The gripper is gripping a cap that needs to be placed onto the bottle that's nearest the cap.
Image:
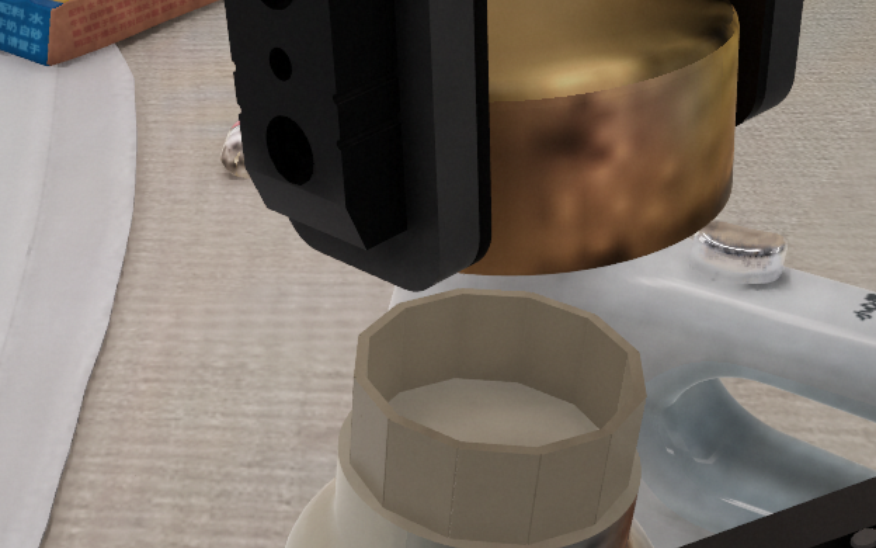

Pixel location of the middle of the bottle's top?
(498, 364)
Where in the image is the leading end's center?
(527, 190)
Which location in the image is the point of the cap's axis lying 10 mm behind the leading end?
(525, 100)
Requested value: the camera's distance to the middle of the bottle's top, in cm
17.3 cm
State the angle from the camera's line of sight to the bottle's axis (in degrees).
55
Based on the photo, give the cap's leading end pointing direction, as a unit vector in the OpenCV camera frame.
[0.15, 0.85, 0.51]
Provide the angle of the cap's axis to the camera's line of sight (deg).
66
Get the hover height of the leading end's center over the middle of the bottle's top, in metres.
0.0260
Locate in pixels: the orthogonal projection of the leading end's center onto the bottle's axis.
(520, 170)
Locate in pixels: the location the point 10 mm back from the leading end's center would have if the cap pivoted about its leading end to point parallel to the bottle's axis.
(537, 103)
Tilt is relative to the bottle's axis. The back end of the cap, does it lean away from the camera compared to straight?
Yes
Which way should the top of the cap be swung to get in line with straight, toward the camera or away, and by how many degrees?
Toward the camera, 4°
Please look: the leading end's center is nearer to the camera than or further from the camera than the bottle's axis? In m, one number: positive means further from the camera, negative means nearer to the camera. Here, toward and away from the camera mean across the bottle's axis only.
-0.0046
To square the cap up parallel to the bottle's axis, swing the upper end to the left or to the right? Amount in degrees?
7 deg right
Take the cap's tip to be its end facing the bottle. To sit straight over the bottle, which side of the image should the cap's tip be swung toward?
Left
